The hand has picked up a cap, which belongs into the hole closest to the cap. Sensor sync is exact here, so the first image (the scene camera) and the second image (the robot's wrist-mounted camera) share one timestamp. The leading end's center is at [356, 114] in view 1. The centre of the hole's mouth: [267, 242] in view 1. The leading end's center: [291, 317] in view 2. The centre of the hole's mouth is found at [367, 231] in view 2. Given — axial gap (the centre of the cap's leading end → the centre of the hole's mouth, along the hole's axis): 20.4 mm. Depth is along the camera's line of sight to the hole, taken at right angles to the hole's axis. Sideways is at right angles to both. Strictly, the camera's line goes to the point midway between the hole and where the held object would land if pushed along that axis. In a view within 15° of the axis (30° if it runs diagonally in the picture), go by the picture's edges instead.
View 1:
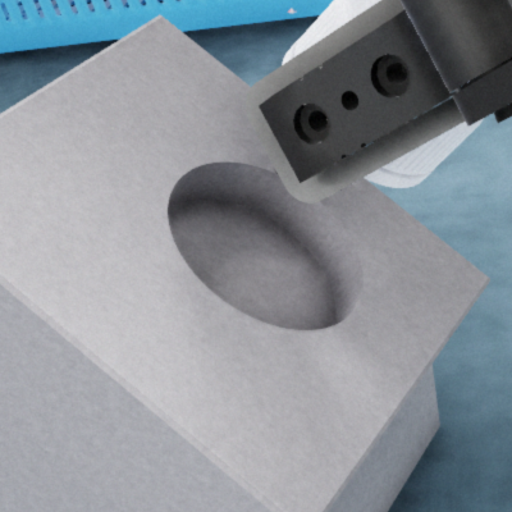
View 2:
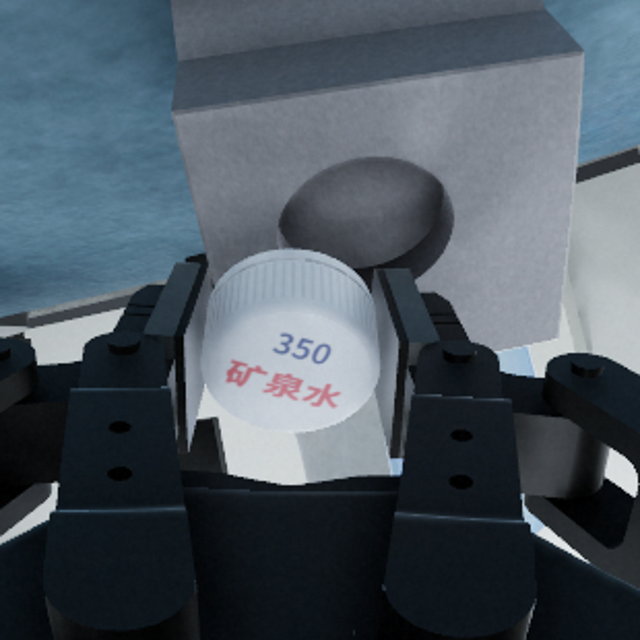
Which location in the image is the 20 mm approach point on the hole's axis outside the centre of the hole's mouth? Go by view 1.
[321, 165]

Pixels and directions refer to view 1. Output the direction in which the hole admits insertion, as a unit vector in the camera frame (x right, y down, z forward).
[-0.42, 0.61, 0.67]

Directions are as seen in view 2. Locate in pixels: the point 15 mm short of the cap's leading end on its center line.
[290, 367]

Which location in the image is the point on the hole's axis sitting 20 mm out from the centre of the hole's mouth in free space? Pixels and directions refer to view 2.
[382, 294]

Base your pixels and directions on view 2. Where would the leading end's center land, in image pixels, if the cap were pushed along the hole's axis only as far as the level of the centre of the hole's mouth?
[284, 252]

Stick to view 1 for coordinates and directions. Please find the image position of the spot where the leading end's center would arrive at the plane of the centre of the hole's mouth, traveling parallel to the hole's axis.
[302, 191]

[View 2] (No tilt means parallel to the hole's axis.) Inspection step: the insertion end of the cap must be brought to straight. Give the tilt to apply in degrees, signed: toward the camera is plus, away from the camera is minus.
7.6°

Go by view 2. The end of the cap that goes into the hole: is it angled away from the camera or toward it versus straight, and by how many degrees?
Away from the camera, 7.6°

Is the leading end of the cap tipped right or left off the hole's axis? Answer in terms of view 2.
Right

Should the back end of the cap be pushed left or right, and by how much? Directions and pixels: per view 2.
Right, 3.6°

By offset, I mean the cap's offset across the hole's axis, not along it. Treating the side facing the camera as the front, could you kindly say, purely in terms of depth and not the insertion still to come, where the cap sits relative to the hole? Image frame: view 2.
Behind it

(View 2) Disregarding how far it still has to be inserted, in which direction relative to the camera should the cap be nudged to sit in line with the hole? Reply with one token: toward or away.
toward

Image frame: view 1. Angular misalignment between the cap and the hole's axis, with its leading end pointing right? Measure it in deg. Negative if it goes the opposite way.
-7.8

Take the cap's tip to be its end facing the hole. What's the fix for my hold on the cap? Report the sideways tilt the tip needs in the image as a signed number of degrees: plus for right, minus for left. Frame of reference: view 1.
7.8°
